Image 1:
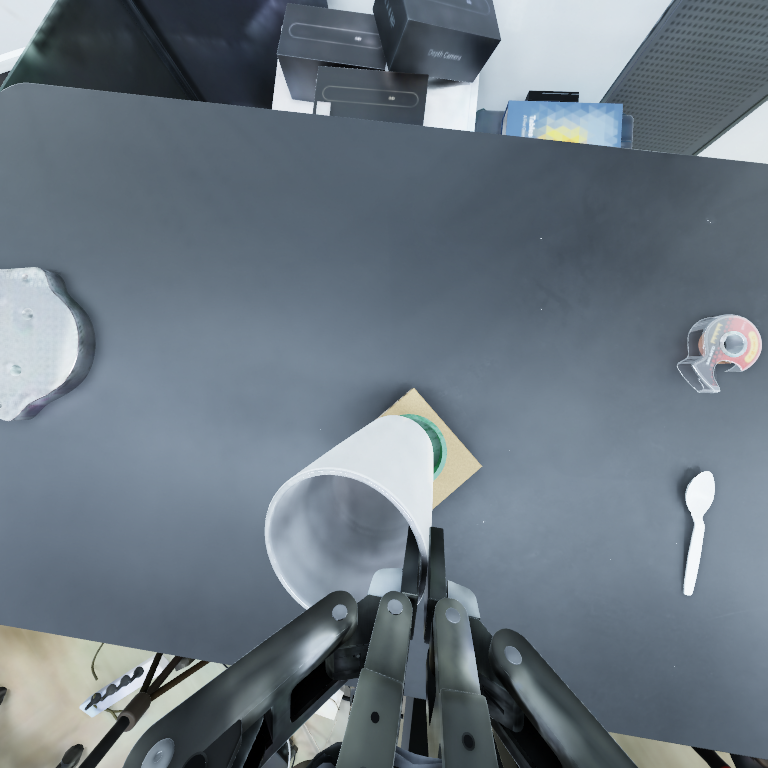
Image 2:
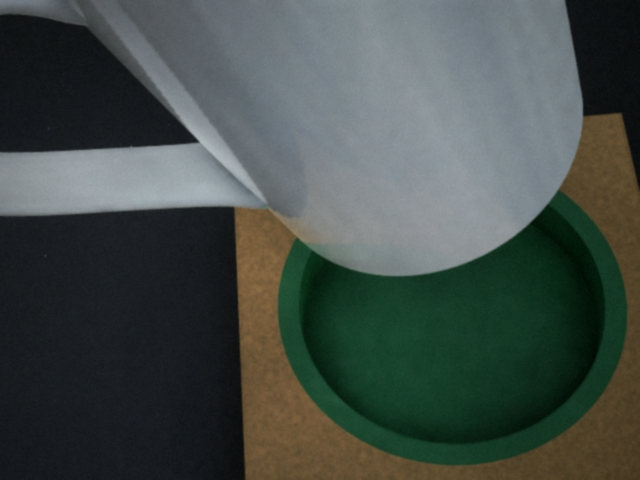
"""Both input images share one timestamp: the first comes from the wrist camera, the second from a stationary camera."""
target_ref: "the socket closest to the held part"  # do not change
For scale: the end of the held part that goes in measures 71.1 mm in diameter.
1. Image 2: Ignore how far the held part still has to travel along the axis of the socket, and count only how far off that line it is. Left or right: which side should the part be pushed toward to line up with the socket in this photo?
right
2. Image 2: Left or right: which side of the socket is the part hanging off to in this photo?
left
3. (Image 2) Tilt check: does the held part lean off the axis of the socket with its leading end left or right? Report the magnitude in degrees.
17° right
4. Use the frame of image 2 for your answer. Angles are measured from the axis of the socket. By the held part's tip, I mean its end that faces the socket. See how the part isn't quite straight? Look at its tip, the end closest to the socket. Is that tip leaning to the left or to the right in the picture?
Right
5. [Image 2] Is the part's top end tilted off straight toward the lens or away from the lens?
Toward the lens, 2 degrees.
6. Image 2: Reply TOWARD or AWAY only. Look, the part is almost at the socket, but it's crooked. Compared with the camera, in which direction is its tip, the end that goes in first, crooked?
AWAY
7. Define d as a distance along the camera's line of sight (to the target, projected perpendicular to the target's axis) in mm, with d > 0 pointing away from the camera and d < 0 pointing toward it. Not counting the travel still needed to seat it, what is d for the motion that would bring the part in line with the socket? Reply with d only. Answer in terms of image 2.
-17
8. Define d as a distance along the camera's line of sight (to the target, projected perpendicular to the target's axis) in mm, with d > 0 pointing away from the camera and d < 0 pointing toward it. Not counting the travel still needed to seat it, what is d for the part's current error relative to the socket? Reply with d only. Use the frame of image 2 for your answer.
17
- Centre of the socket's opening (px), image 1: [409, 451]
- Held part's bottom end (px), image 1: [395, 450]
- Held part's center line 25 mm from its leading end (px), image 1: [389, 462]
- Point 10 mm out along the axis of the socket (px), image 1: [409, 453]
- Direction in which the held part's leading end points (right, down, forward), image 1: [0.25, -0.14, 0.96]
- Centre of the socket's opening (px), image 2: [450, 300]
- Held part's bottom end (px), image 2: [421, 133]
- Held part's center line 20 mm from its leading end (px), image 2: [393, 80]
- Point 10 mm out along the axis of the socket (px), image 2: [451, 280]
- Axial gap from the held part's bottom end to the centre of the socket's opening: 45 mm
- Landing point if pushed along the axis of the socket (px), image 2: [419, 237]
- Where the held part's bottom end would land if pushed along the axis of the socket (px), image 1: [395, 442]
